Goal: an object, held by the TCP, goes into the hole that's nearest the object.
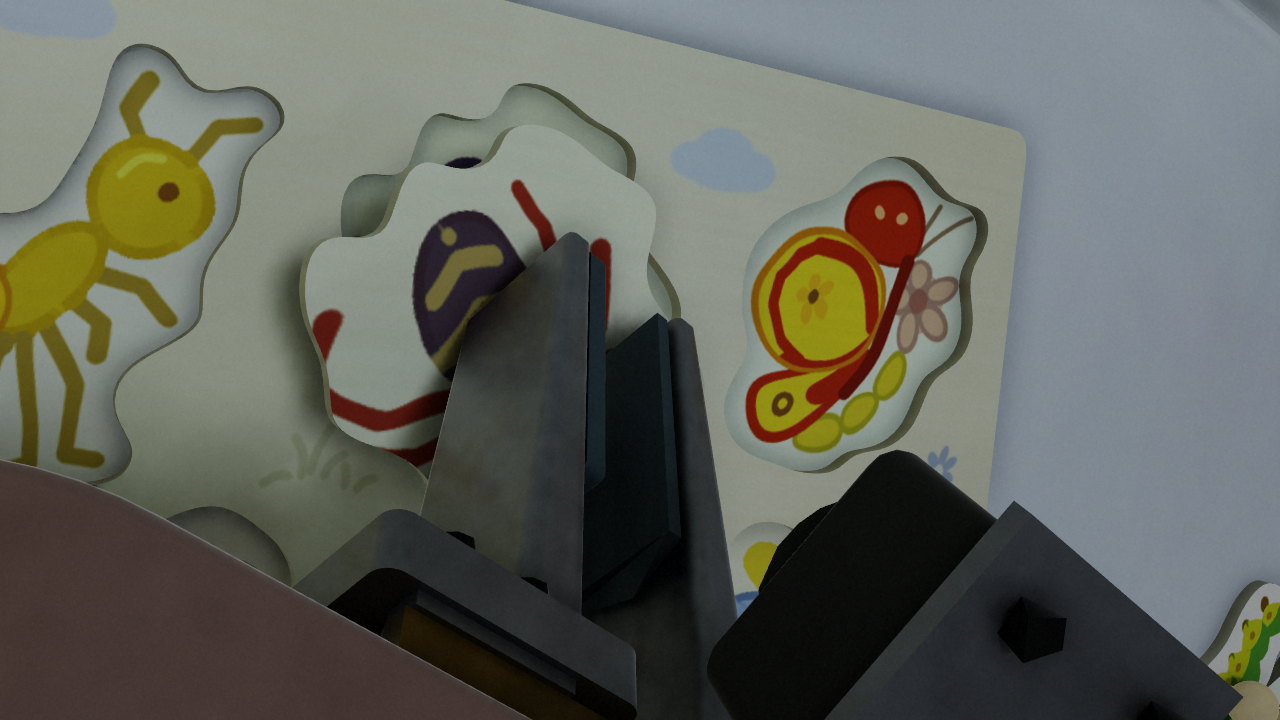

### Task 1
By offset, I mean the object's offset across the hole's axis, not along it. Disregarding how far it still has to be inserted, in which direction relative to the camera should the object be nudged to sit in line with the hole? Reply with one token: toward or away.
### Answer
away
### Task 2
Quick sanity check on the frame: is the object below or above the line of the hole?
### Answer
Below
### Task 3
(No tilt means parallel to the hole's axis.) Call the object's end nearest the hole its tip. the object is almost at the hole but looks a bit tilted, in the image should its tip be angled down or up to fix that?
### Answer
its tip should be angled down.
